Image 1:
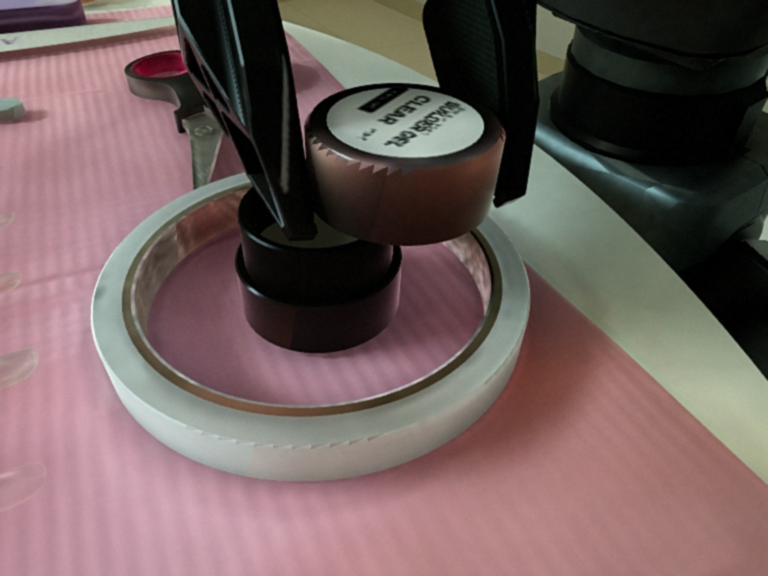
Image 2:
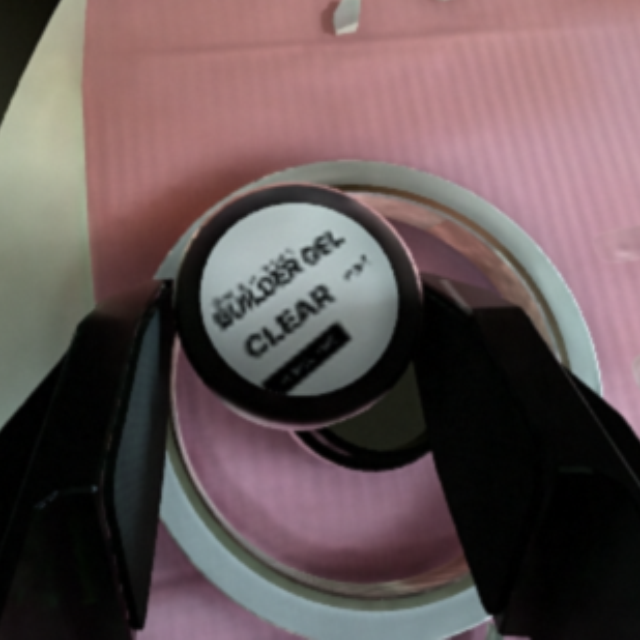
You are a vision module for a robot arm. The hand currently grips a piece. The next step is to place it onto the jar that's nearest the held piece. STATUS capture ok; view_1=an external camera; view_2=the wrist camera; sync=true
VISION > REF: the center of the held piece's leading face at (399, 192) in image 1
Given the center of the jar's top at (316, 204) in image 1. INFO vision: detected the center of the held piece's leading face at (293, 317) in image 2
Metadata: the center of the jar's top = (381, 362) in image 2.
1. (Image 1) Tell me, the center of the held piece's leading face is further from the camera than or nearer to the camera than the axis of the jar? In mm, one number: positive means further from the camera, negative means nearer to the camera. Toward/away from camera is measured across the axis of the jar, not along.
-2
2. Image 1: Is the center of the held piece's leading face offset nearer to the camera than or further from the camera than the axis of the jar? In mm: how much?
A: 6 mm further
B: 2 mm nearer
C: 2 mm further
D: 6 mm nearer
B
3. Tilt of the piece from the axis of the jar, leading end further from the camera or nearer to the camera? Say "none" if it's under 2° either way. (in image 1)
none
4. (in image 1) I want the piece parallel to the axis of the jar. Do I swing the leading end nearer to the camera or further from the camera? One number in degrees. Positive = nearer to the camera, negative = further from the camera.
0
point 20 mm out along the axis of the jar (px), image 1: (310, 113)
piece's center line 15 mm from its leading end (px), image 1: (404, 122)
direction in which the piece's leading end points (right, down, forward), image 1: [-0.03, 0.75, 0.66]
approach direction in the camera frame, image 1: [-0.02, 0.75, 0.66]
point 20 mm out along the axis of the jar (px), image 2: (412, 344)
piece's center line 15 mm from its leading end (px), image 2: (300, 296)
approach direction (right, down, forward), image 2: [-0.04, 0.28, 0.96]
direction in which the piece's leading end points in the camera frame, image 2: [-0.03, 0.29, 0.96]
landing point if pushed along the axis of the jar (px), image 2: (291, 323)
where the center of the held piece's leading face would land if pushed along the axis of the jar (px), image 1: (398, 210)
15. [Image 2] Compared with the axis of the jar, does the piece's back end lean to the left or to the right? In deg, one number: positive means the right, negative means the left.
0
